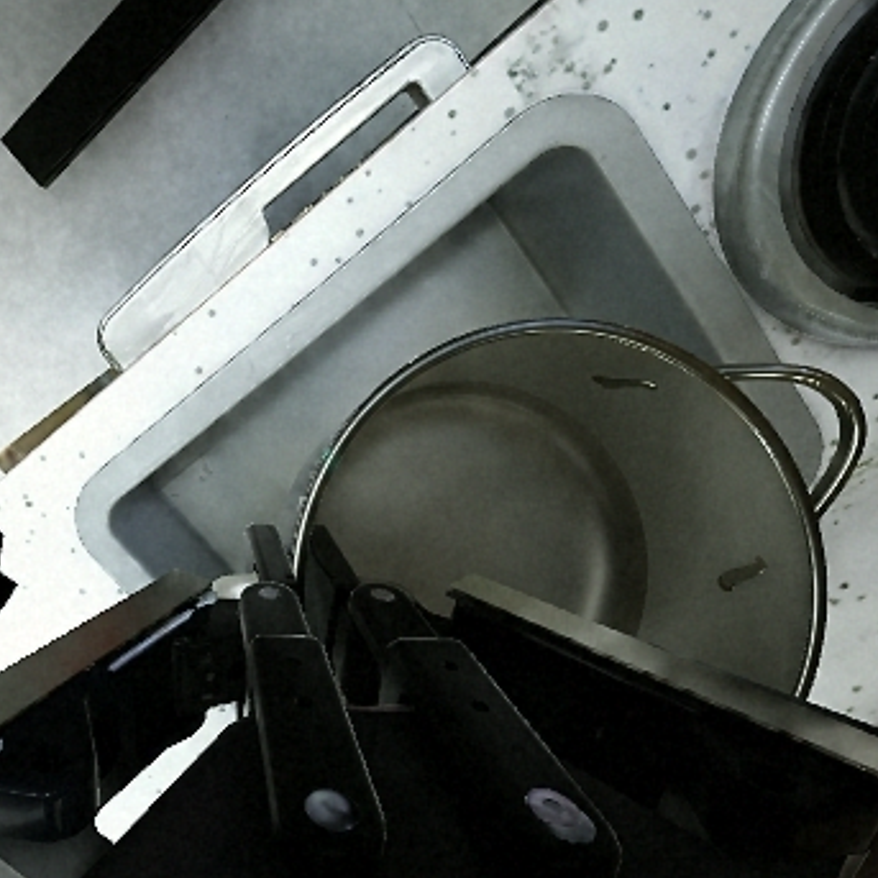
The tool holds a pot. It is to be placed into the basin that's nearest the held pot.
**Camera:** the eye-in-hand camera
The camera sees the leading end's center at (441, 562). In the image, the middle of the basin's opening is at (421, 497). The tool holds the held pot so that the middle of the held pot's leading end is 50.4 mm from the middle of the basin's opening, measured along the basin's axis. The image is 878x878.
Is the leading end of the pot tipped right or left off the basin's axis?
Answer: left
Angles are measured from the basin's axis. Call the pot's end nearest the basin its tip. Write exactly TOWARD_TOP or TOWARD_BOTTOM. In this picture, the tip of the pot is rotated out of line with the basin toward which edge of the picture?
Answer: TOWARD_BOTTOM
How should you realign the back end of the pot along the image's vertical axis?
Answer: Tilt it down
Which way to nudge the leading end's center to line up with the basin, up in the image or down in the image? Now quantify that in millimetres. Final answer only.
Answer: up, 5 mm
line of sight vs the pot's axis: 26°
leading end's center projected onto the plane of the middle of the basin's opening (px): (401, 509)
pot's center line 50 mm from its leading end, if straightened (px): (504, 648)
